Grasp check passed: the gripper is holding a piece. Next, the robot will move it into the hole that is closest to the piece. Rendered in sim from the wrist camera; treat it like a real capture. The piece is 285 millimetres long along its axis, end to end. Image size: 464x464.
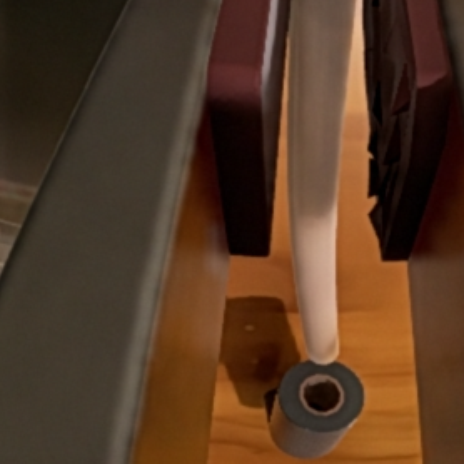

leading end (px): (322, 350)
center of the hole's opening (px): (321, 394)
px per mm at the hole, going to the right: 3.3
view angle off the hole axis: 17°
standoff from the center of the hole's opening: 30.9 mm
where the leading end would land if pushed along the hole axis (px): (311, 379)
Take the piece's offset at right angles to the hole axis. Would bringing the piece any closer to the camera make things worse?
No
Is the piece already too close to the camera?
No
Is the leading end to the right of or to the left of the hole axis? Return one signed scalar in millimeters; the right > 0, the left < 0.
-4.8
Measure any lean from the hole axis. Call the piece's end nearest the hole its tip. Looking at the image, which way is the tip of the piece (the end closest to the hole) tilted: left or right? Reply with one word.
right
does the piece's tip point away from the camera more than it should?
yes
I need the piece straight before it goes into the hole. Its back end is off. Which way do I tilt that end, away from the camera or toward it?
Away from the camera.
